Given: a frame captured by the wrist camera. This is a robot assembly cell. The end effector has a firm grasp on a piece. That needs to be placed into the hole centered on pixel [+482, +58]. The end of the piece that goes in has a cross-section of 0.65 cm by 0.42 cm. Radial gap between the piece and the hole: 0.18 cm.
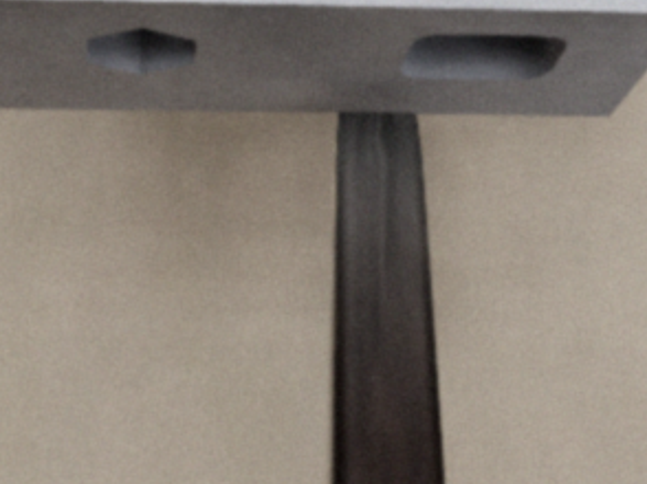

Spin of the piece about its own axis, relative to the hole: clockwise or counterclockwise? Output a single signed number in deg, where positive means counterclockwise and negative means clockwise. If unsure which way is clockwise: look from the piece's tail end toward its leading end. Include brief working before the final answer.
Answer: Across its leading end, its midline runs from (336, 112) to (418, 114)
Matched to the hole, that would run from (336, 112) to (417, 114)
So it's rolled about 1° counterclockwise
Answer: 1

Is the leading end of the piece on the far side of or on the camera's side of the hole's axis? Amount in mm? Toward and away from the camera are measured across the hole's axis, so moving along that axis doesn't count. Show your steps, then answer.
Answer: Leading end at (377, 113), hole at (482, 58)
Gap along the axis ≈ 1.6 mm
Pushed straight in, it lands at (376, 91)
Its miss has a component of 27.0 px away from the camera
Scale that way ≈ 5.43 px/mm
Offset = 27.0 / 5.43 = 5.0 mm
Answer: far side, 5.0 mm

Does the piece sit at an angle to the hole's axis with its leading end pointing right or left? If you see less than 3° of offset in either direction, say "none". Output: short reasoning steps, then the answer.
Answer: Leading end at (377, 113)
20 mm back along its center line: (384, 417)
If it were straight, that would be at (390, 415)
The difference has a component of 7.2 px left
At about 15.95 px/mm, that's 7.2 / 15.95 = 0.5 mm
Its tail end leans asin(0.5 / 20) = 1° that way, so its leading end points right
Answer: none
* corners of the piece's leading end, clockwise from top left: (337, 110), (419, 111), (416, 117), (335, 115)
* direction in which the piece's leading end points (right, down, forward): [-0.02, -0.94, 0.33]
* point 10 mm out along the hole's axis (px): (492, 207)
